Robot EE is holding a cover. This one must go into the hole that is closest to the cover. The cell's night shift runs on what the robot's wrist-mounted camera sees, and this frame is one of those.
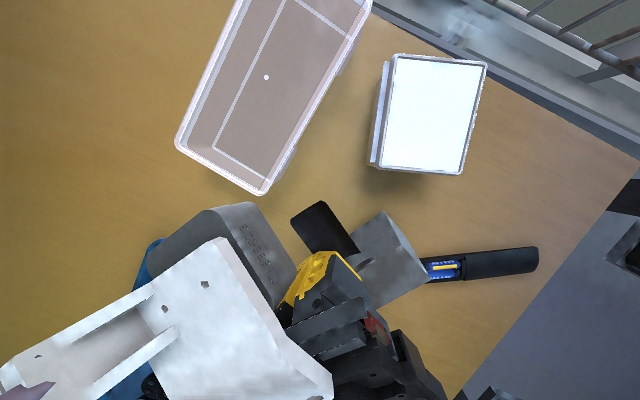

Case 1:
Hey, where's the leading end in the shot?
(342, 260)
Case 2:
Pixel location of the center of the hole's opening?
(360, 265)
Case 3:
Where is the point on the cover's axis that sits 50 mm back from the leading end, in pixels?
(310, 215)
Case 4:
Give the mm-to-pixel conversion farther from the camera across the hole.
0.6
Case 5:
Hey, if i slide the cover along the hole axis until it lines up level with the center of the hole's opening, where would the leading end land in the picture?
(353, 271)
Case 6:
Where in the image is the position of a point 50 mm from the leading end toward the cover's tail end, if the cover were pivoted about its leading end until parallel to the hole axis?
(304, 219)
